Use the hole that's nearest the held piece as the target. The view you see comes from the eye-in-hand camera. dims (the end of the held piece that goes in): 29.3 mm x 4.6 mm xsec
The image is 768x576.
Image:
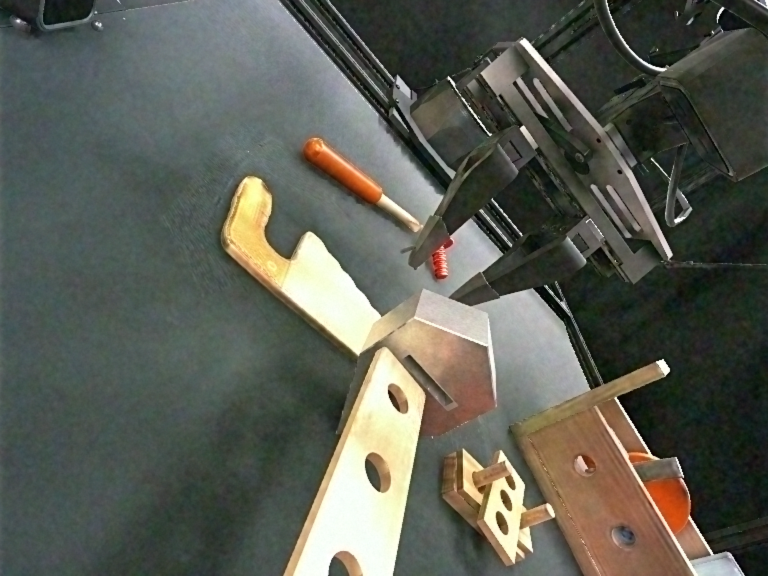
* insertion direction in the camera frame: [0.20, -0.43, 0.88]
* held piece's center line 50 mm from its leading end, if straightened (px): (376, 461)
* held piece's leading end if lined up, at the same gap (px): (426, 384)
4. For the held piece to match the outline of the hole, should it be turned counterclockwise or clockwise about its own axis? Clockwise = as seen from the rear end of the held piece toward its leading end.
counterclockwise
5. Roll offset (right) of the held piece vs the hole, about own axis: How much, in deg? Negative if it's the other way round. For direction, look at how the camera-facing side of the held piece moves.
2
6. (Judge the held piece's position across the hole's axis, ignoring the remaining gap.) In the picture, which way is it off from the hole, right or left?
left
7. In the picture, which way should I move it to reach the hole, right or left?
right
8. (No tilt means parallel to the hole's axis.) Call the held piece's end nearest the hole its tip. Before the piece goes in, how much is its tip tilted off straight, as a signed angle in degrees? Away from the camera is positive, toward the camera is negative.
+3°
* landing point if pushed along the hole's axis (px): (402, 368)
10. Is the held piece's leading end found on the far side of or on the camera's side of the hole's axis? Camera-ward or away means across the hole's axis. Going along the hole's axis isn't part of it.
camera's side
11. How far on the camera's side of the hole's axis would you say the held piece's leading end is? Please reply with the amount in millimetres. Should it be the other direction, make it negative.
3
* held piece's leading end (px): (401, 371)
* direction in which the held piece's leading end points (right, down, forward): [0.19, -0.38, 0.90]
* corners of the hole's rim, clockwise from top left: (400, 359), (409, 354), (453, 401), (444, 406)
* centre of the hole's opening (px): (427, 381)
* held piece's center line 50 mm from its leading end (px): (377, 456)
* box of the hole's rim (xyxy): [400, 354, 453, 406]
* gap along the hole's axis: 2 mm
